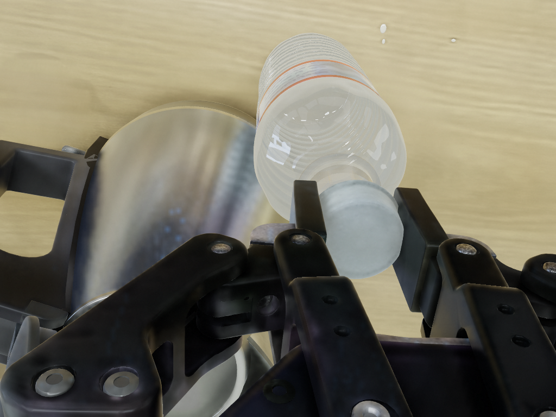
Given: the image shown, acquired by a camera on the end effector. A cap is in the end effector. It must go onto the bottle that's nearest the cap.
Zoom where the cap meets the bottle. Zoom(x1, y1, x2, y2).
zoom(260, 100, 420, 260)
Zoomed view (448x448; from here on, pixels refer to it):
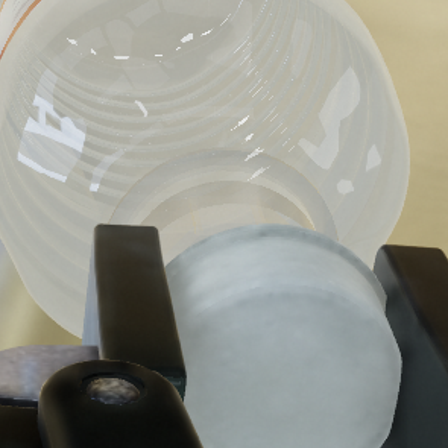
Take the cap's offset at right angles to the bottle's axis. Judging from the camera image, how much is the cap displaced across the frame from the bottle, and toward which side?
2.0 mm toward the right
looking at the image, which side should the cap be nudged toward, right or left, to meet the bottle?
left
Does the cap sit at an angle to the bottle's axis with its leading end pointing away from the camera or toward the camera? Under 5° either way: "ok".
ok
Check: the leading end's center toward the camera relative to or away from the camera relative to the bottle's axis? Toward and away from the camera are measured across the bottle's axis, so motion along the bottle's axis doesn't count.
toward
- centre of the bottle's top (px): [230, 300]
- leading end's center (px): [260, 343]
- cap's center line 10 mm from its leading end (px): [274, 388]
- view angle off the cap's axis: 29°
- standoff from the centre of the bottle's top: 18.2 mm
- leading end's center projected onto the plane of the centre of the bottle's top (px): [239, 273]
